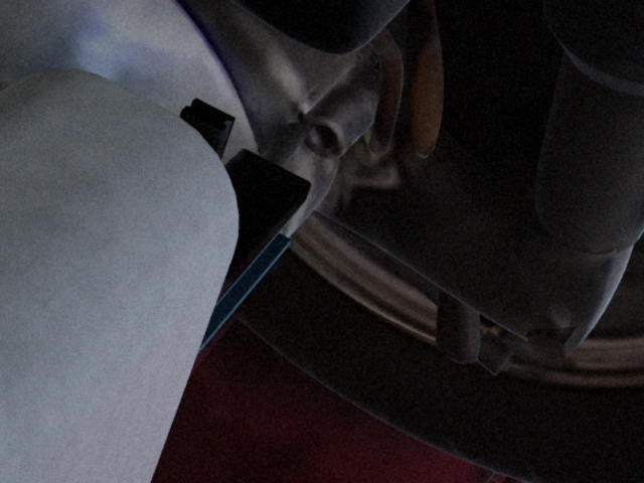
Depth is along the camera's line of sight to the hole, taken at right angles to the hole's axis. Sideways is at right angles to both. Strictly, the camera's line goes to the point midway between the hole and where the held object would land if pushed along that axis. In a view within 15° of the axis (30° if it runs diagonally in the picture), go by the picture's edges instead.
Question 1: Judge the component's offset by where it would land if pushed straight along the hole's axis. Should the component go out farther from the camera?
No

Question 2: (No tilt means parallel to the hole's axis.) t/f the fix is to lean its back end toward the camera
false

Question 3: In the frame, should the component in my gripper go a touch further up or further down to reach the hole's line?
down

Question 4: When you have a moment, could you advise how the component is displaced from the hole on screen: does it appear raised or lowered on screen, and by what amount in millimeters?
Raised, 5.9 mm

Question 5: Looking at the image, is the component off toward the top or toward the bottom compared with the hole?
It's off toward the top of the image.
